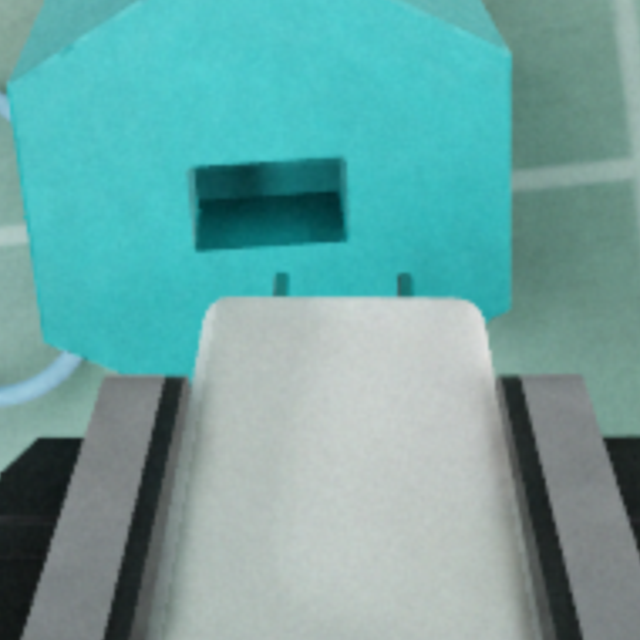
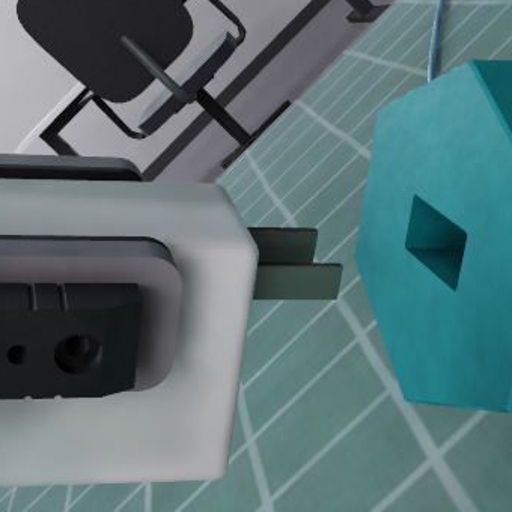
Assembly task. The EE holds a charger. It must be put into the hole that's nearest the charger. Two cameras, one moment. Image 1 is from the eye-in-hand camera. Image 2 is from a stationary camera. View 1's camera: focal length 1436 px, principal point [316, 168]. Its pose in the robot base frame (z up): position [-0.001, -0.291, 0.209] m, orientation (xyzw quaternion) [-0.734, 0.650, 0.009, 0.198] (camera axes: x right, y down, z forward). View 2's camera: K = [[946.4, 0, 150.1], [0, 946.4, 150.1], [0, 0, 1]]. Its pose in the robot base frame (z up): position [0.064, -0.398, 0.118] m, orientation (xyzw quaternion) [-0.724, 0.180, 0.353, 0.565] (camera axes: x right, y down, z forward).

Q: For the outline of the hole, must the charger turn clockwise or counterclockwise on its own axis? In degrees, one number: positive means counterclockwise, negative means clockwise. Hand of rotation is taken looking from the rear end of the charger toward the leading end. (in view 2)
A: 3
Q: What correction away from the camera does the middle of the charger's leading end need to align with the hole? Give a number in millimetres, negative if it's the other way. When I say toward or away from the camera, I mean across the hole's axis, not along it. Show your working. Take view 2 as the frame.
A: View 2: leading end at [327, 262], hole at [434, 240]
View 1: leading end at [342, 298], hole at [269, 204]
Let g be the gap along the axis, d the offset away from view 2's camera, and s the offset downward in view 2
s ≈ 3.5 mm
In view 2 it looks 17.4 mm out along the axis: 0.86 g + 0.51 d - 0.01 s = 17.4
In view 1 it looks 7.1 mm across the axis (right is positive): -0.9 d + 0.44 s = 7.1
Solving: g = 23.9 mm, d = -6.2 mm
Answer: 6.2
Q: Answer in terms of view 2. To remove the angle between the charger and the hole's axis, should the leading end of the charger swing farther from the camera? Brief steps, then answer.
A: If it were straight, the charger would be seen about 66° from end-on
It's seen about 69° from end-on
Its rear end leans 69 - 66 = 3° farther from the camera, so its leading end points closer to the camera
Answer: yes
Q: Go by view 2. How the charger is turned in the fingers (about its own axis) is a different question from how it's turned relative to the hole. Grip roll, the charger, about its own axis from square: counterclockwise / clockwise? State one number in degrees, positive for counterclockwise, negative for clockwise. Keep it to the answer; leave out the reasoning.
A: -1
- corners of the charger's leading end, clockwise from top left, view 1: [274, 270], [411, 271], [410, 325], [275, 324]
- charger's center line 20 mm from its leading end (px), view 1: [343, 401]
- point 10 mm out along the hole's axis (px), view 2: [383, 241]
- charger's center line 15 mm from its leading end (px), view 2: [240, 262]
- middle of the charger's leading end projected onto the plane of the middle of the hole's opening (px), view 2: [454, 260]
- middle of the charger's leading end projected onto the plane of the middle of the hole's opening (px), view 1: [329, 204]
